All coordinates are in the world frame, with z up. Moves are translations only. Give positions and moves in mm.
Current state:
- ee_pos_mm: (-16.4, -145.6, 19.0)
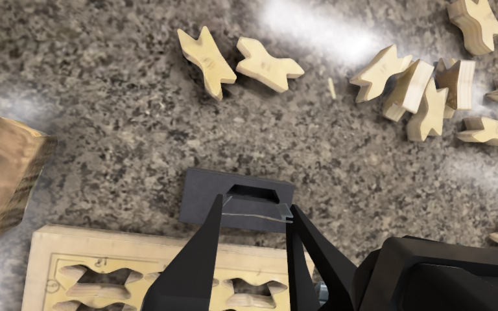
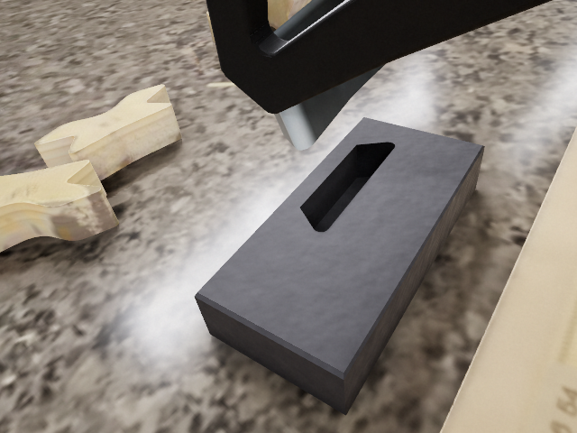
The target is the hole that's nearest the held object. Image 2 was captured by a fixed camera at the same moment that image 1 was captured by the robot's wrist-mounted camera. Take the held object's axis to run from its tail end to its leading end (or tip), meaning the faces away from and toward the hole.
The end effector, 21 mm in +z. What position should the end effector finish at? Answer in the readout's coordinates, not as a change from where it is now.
(-16.4, -145.6, 40.0)
